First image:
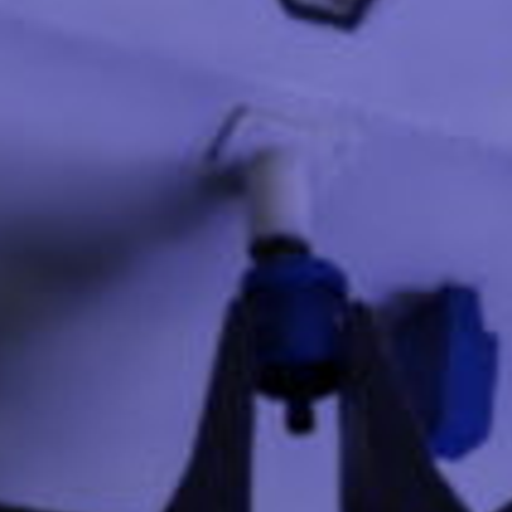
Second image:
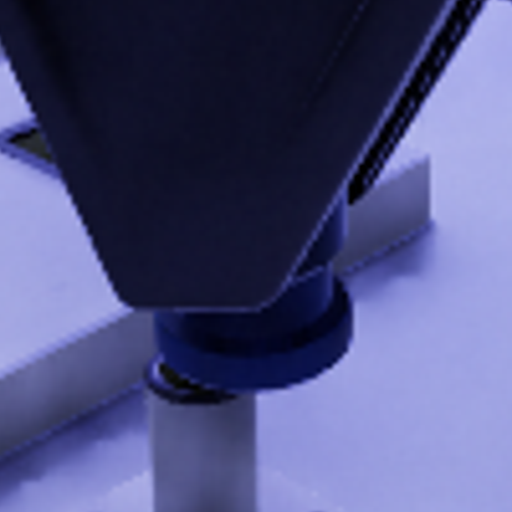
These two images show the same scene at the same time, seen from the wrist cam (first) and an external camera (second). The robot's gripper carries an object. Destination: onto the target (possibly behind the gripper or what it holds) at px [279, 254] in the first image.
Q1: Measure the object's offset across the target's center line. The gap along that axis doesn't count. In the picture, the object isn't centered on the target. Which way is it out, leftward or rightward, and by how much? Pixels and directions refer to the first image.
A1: Rightward, 2 mm

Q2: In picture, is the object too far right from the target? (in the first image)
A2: Yes

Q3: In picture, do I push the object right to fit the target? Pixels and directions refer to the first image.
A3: No

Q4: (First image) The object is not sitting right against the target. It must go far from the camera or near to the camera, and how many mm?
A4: Near to the camera, by 4 mm.

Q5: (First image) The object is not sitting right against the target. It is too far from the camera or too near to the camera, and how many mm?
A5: Too far from the camera, by 4 mm.
